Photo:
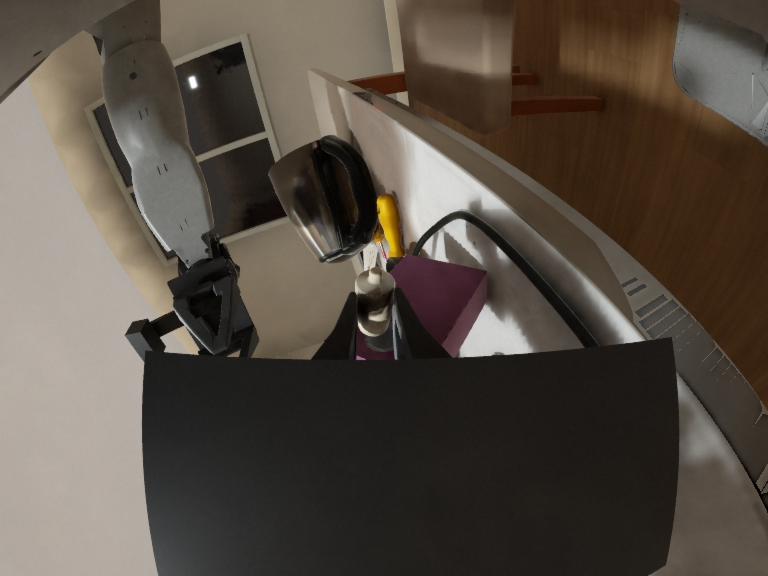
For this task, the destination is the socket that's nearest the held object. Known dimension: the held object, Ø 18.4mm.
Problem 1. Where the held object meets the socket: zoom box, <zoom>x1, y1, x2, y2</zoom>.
<zoom>270, 200, 430, 360</zoom>
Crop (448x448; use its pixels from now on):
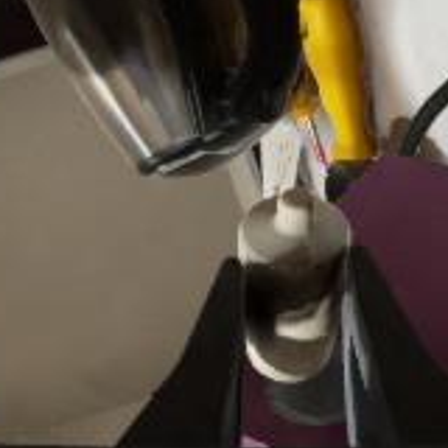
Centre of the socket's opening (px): (324, 379)
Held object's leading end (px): (289, 351)
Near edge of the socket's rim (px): (333, 414)
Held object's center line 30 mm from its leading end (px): (294, 237)
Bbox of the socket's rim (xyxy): [275, 344, 373, 416]
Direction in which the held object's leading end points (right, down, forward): [-0.06, 0.70, 0.71]
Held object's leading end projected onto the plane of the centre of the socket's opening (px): (297, 383)
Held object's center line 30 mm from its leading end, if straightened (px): (255, 223)
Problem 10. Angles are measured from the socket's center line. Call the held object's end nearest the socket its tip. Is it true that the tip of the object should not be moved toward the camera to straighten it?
No
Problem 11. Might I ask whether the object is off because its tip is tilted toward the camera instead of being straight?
No
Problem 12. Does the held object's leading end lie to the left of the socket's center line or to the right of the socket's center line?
Left
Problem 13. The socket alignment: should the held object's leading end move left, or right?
Right
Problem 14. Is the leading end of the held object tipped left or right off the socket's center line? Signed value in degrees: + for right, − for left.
-11.0
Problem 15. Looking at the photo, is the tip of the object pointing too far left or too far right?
It's pointing too far left.
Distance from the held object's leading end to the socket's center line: 5.3 mm
